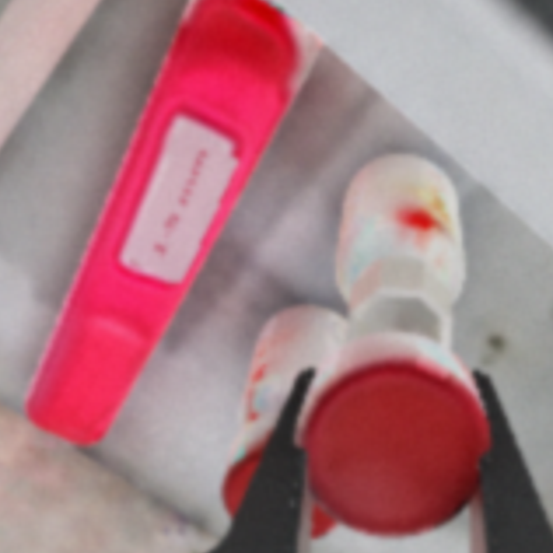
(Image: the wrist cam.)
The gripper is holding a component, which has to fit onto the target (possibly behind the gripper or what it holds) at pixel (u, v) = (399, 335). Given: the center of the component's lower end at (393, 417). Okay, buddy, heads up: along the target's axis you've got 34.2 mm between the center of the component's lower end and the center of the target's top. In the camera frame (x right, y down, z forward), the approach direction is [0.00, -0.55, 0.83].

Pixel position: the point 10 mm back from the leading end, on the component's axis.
(393, 443)
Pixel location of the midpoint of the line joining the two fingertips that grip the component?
(394, 375)
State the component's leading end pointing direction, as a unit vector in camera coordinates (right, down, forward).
[-0.02, -0.30, 0.95]
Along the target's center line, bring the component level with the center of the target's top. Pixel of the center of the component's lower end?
(396, 294)
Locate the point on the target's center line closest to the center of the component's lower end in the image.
(397, 463)
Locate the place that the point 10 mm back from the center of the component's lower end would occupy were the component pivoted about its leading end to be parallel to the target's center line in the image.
(392, 465)
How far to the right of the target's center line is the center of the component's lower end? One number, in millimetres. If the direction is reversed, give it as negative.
-1
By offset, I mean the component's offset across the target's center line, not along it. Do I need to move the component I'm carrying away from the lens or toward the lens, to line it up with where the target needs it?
I need to move it away from the lens.
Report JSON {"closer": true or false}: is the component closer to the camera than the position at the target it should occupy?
{"closer": true}
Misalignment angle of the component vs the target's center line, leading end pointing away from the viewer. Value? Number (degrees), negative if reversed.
16
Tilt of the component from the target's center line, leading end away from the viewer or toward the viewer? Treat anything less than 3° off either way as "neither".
away
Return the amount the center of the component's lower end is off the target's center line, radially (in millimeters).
7 mm
